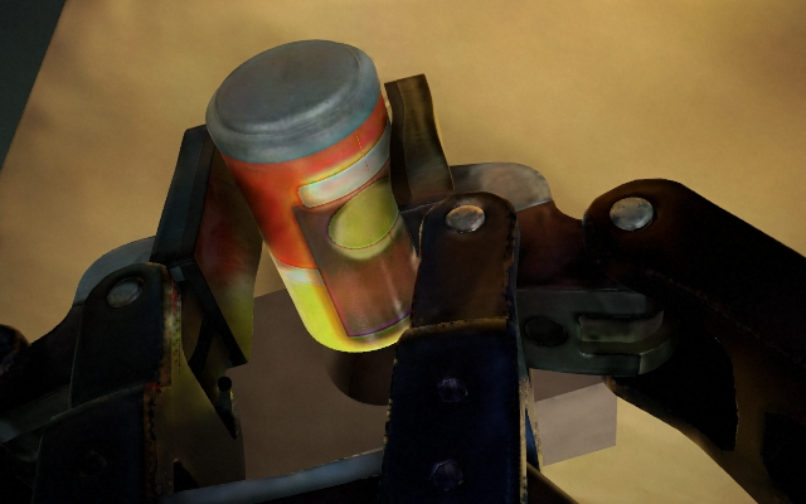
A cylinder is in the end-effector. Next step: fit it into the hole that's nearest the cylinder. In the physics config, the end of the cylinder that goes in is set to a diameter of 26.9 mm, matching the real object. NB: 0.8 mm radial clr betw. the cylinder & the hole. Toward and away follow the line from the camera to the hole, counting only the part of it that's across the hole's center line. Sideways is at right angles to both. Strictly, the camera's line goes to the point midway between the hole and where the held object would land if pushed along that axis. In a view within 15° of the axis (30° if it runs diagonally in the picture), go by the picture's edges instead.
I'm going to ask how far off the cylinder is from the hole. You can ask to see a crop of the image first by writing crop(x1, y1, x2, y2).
crop(170, 10, 620, 460)
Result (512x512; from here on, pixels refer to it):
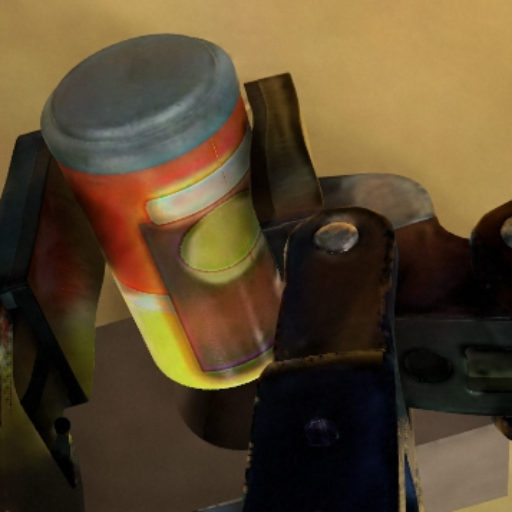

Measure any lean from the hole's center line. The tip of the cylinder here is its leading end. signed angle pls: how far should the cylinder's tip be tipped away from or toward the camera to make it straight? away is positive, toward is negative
+11°

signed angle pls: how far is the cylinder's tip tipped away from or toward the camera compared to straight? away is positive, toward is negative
-11°

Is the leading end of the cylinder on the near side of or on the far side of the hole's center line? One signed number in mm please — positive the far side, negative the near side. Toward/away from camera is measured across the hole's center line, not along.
0.4

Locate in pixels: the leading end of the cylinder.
(228, 328)

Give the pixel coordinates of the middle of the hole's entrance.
(249, 378)

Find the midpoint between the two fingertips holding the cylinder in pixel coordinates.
(170, 157)

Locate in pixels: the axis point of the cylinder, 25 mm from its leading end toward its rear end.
(186, 221)

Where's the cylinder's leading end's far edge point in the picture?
(204, 280)

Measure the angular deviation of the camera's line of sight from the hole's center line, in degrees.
30

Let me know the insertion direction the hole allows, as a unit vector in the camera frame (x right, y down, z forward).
[0.20, 0.54, 0.82]

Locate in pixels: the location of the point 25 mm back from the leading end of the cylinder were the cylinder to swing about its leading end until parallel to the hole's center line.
(189, 245)

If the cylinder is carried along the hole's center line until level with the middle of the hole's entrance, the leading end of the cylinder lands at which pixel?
(249, 375)

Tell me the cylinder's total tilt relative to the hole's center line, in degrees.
11
